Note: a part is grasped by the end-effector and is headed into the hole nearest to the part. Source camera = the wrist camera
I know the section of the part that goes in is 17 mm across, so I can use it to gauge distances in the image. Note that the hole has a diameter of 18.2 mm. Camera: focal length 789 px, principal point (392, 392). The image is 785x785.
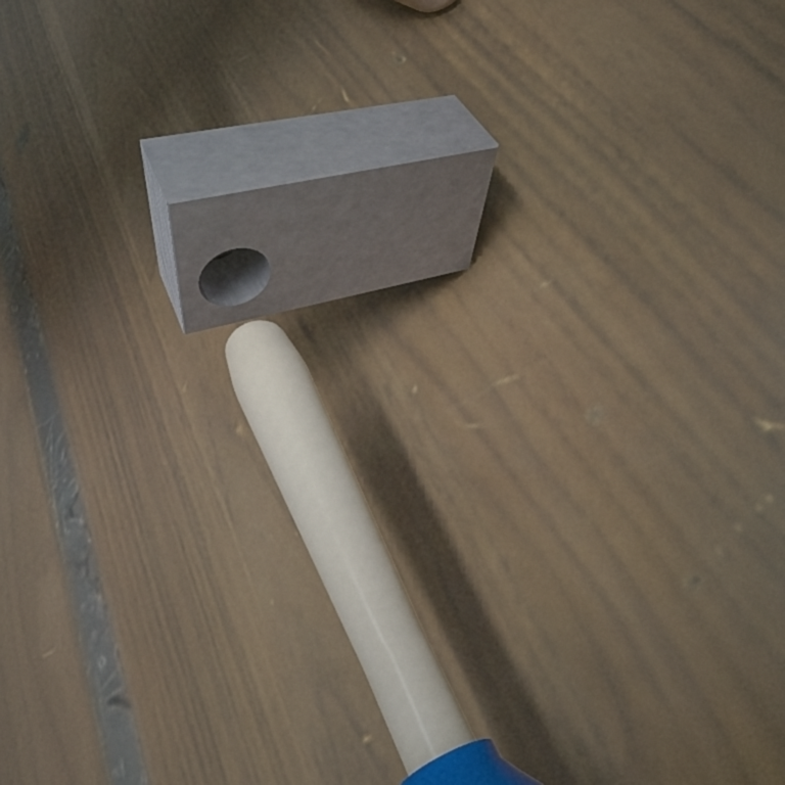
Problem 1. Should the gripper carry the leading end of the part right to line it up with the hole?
yes
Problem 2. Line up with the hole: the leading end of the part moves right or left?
right
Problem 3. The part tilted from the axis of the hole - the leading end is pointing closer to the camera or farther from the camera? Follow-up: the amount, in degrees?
farther, 1 degree
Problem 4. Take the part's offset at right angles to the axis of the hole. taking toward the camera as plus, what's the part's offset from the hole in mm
-2.6 mm
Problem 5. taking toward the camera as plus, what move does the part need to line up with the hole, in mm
+2.6 mm
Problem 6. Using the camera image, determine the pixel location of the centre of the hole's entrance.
(235, 277)
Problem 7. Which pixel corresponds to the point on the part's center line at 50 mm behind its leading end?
(327, 506)
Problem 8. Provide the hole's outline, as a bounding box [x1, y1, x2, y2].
[198, 248, 270, 305]
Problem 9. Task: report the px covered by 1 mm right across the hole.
4.1
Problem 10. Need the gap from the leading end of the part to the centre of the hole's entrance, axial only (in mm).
17.6 mm
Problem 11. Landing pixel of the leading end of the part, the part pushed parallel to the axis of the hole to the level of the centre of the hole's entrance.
(229, 288)
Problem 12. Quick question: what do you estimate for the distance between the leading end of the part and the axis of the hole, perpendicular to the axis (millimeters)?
3.5 mm
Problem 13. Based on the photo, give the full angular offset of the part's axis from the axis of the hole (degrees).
1 degree
